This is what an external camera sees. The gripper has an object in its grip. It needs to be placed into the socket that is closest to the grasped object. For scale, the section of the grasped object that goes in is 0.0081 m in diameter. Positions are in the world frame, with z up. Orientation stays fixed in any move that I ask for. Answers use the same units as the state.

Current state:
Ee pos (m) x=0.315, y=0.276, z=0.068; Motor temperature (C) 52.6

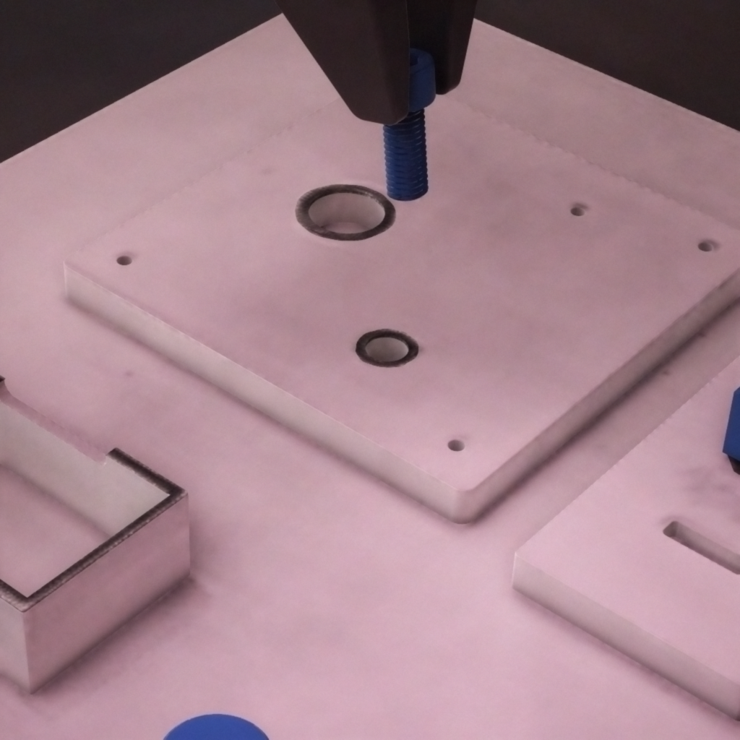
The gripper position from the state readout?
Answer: x=0.315, y=0.276, z=0.068

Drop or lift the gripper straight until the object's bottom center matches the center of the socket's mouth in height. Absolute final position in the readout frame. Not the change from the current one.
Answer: x=0.315, y=0.276, z=0.034
